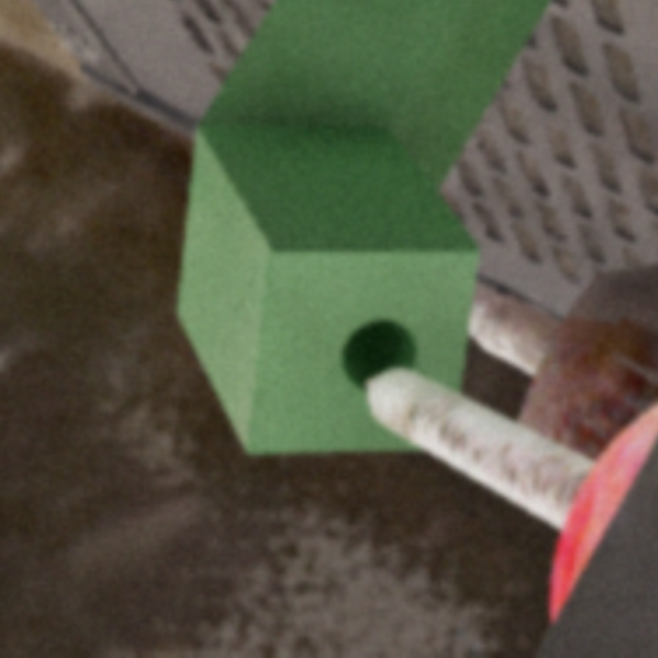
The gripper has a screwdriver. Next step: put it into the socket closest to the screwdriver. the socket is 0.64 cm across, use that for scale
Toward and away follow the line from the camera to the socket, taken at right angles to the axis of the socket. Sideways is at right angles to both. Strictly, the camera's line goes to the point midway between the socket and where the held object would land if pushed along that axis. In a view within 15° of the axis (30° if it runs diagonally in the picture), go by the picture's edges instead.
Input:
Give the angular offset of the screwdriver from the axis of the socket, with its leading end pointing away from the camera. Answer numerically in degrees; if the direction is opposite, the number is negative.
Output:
+18
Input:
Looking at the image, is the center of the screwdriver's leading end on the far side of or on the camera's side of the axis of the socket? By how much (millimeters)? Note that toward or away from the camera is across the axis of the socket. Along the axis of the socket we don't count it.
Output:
Far side, 0.8 mm
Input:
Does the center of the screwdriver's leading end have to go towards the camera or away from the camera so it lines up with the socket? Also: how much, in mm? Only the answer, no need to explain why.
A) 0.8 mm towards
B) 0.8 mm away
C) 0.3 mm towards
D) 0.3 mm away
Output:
A
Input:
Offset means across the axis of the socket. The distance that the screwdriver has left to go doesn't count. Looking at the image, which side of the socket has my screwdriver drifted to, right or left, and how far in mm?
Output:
Left, 1.7 mm
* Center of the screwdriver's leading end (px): (373, 384)
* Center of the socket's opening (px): (379, 355)
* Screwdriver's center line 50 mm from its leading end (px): (541, 478)
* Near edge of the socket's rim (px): (361, 326)
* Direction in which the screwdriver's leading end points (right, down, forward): [-0.24, 0.06, 0.97]
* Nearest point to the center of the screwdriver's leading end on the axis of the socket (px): (386, 366)
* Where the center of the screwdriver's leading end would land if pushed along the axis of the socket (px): (367, 374)
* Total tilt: 19 degrees
